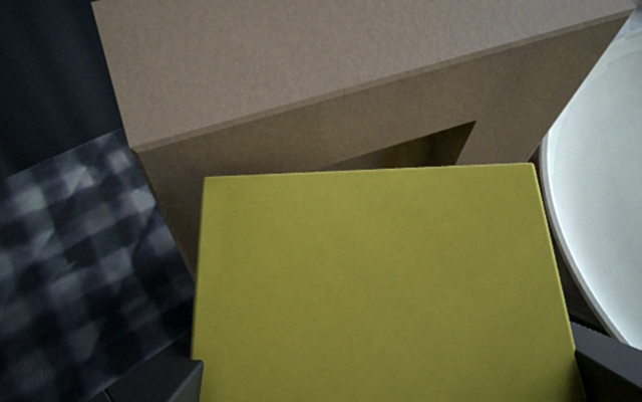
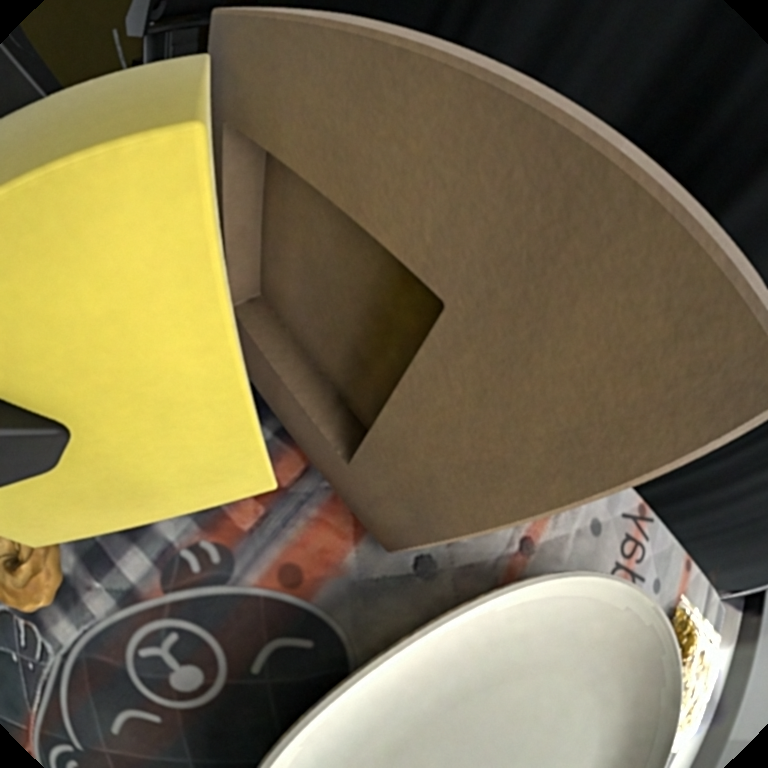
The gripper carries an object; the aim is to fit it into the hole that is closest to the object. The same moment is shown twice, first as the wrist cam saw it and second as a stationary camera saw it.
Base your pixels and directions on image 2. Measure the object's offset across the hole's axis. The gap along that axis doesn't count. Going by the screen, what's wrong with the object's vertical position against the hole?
It's high
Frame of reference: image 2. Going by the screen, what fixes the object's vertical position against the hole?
Bring it lower
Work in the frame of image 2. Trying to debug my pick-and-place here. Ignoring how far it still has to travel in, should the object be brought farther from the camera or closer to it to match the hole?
Farther
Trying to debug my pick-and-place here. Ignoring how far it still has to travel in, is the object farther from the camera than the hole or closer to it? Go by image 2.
Closer
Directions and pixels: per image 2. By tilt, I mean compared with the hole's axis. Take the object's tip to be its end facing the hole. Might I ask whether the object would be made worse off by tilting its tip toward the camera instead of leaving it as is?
Yes
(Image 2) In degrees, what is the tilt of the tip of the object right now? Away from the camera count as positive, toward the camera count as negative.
-15°
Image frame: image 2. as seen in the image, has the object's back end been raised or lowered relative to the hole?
it's been raised.
